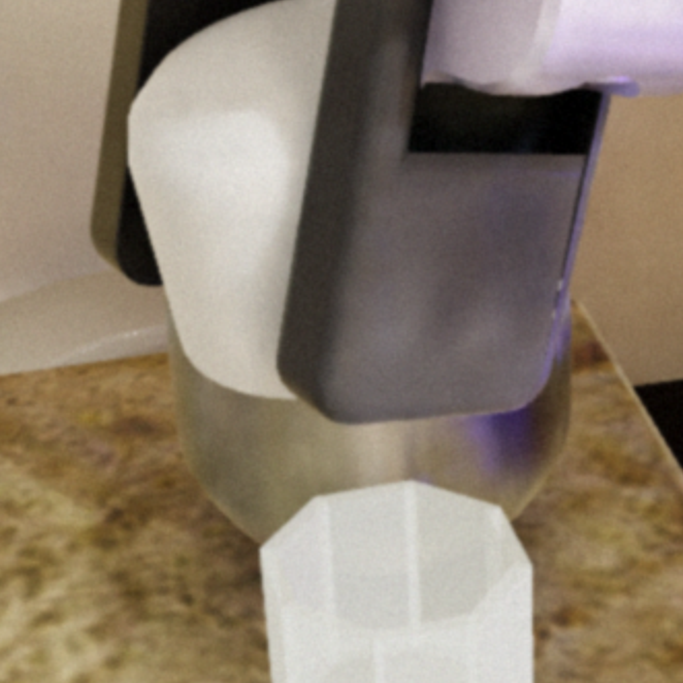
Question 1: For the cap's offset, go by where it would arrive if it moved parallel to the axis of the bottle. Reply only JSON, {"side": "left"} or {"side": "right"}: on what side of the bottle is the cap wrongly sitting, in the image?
{"side": "left"}
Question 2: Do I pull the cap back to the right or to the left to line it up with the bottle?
right
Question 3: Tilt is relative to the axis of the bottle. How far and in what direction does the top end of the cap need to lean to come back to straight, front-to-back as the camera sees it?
4° away from the camera
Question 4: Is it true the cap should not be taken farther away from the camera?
Yes
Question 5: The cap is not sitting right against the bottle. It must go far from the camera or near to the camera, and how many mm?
Near to the camera, by 7 mm.
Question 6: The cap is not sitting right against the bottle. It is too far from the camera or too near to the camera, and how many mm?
Too far from the camera, by 7 mm.
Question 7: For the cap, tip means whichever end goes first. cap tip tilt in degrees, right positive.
9
